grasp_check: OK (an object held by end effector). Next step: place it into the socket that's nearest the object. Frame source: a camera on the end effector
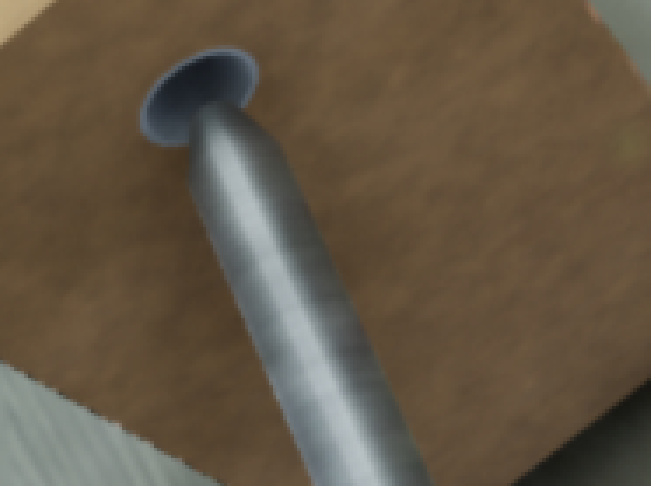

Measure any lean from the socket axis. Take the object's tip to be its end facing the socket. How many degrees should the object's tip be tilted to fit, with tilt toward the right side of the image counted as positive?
-9°
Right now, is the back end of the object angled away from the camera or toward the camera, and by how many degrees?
Away from the camera, 5 degrees
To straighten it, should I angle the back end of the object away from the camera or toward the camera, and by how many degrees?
Toward the camera, 5 degrees
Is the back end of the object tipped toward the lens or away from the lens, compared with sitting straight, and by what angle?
Away from the lens, 5°
